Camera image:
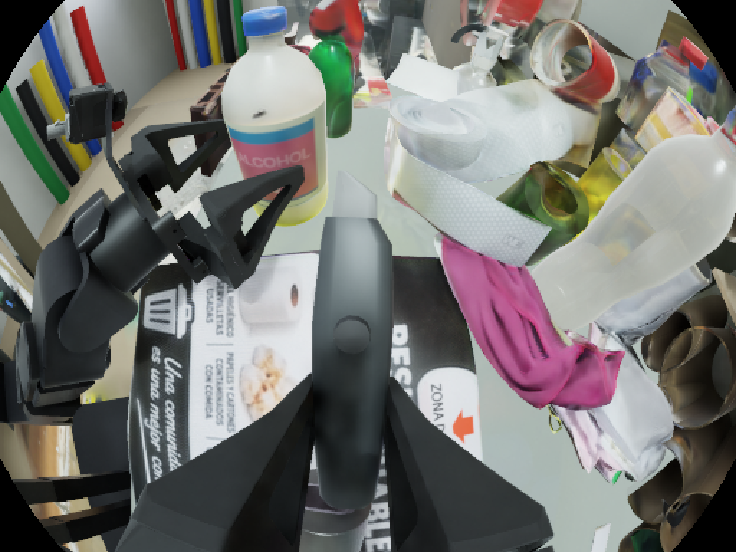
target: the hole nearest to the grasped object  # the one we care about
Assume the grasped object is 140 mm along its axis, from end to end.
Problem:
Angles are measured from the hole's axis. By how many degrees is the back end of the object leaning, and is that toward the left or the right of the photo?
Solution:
5°, toward the left.
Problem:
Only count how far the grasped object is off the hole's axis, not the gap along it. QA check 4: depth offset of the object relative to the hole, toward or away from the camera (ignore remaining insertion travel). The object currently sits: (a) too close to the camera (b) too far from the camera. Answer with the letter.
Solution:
a
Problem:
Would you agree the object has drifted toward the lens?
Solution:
Yes
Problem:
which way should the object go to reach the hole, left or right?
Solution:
left
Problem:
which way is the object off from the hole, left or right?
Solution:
right
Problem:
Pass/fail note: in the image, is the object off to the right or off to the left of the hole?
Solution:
Off to the right
